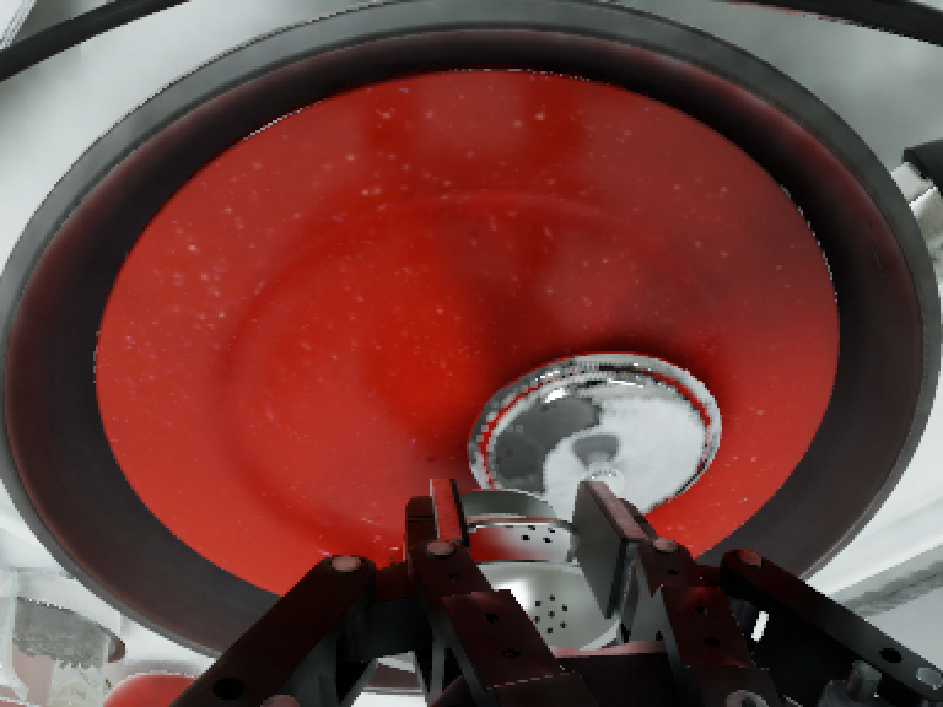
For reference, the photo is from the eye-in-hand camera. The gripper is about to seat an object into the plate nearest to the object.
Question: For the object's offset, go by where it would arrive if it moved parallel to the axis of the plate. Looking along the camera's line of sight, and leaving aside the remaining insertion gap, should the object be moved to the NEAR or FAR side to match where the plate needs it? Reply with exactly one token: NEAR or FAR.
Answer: NEAR

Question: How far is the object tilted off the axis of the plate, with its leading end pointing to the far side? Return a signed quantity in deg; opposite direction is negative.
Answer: -1.9

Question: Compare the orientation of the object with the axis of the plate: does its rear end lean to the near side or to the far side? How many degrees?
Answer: Far side, 1.9 deg
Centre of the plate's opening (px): (480, 460)
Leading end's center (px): (483, 530)
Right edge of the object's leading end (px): (558, 523)
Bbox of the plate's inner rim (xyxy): [109, 82, 829, 618]
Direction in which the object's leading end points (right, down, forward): [0.00, -0.80, 0.59]
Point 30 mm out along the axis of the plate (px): (488, 536)
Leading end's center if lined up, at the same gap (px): (482, 476)
